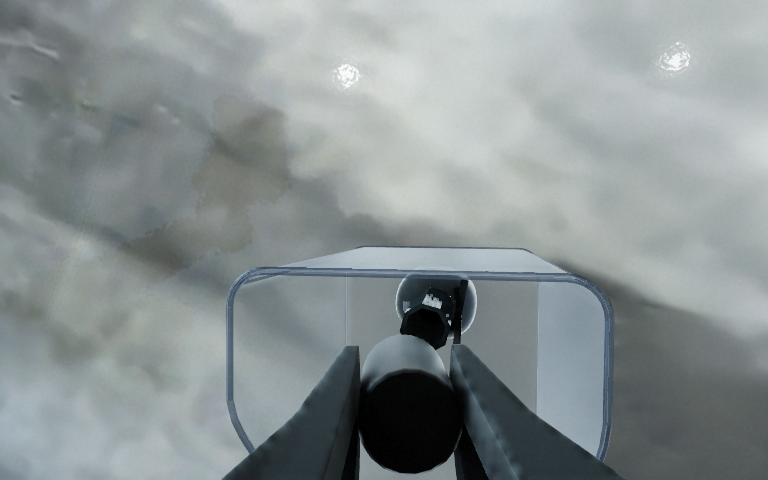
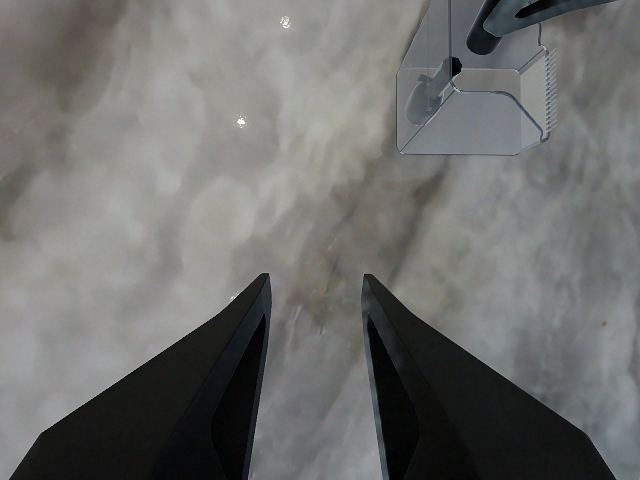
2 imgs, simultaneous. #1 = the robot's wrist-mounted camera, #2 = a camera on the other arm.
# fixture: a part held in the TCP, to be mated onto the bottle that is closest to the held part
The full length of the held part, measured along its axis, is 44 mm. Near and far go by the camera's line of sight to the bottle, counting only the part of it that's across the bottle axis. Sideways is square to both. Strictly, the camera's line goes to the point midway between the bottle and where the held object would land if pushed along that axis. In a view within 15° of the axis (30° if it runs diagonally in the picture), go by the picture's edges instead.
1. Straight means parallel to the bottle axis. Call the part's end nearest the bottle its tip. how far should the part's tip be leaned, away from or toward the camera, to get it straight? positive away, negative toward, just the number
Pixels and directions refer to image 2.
+4°
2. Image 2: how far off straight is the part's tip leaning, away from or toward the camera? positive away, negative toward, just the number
-4°
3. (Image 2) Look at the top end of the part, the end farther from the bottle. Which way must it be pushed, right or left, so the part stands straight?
Right
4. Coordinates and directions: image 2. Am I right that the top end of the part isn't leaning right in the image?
Yes
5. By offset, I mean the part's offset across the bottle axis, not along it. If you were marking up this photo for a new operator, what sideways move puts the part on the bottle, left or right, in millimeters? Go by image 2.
Left, 6.0 mm
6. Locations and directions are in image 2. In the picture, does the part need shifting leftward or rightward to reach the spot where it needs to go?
It needs shifting leftward.
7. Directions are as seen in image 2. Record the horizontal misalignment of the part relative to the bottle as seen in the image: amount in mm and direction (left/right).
6.0 mm right
